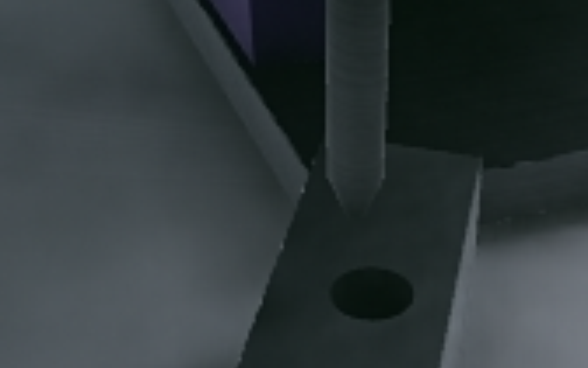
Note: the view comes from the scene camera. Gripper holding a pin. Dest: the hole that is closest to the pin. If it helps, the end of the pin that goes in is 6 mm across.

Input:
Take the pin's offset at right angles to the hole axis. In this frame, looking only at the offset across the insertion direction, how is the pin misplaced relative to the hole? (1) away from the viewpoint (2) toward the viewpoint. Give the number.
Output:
1
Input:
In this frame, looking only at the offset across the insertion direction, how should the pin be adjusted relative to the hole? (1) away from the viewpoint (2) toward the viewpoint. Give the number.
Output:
2
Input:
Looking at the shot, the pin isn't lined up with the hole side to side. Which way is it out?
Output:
Left
